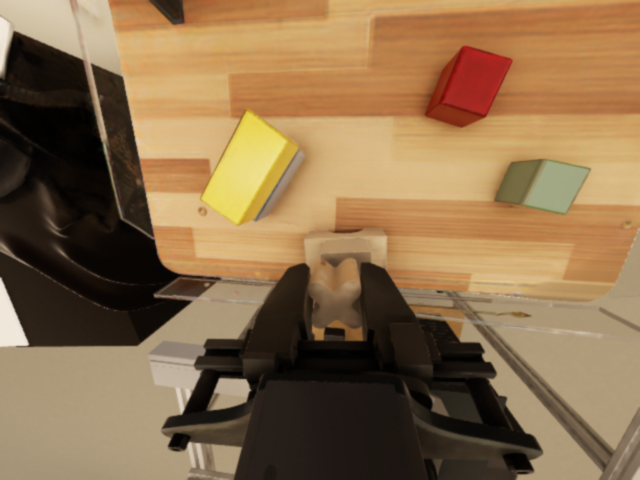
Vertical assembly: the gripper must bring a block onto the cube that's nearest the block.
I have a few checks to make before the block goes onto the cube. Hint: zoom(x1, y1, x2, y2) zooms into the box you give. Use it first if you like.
zoom(250, 210, 390, 350)
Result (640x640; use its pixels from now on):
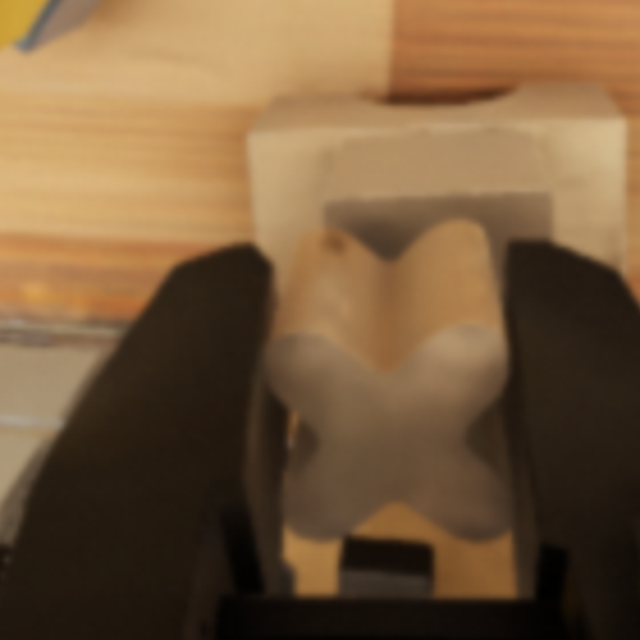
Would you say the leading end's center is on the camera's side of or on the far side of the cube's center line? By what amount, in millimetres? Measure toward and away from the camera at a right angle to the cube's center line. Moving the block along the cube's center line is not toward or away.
camera's side, 1.7 mm
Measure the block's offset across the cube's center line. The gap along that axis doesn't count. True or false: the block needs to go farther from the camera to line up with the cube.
True
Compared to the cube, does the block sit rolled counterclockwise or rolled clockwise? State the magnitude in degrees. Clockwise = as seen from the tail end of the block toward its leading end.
0°
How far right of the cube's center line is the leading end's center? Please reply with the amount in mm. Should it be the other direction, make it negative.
-5.9
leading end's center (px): [394, 314]
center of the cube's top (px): [440, 296]
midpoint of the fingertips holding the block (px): [392, 310]
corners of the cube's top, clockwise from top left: [320, 197], [554, 187], [558, 392], [336, 395]
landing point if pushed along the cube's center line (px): [397, 282]
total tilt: 1°
